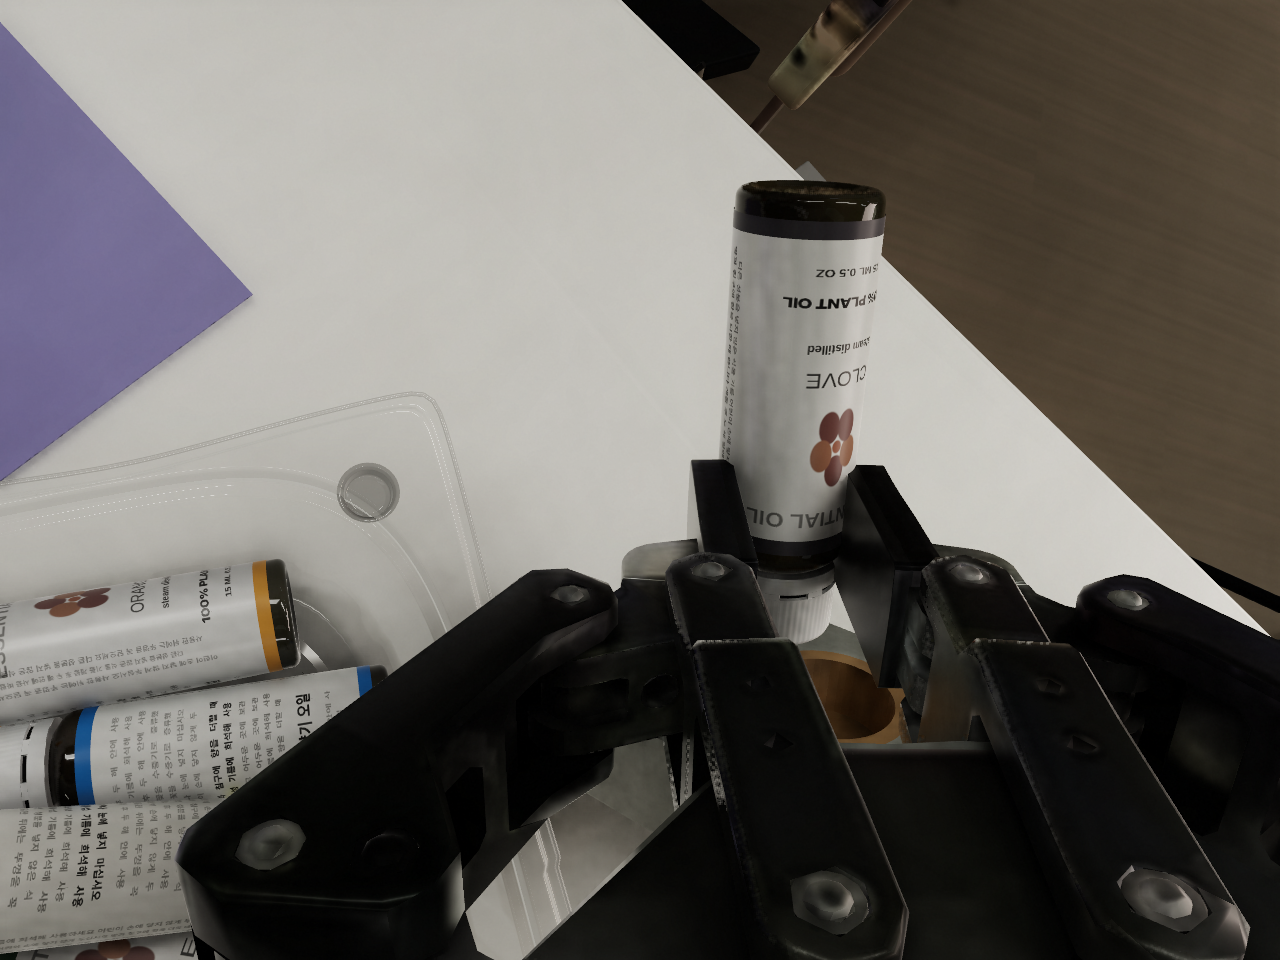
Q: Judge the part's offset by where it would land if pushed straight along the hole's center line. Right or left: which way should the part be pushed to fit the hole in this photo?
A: It should be pushed to the right.
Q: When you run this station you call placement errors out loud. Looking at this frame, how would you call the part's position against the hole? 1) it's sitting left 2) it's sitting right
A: 1
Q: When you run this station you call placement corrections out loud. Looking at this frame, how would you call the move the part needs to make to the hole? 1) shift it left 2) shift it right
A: 2
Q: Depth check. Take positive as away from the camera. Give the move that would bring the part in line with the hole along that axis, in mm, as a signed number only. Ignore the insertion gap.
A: -6.4
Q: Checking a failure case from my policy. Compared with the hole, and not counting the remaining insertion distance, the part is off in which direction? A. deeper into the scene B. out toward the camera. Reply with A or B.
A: A
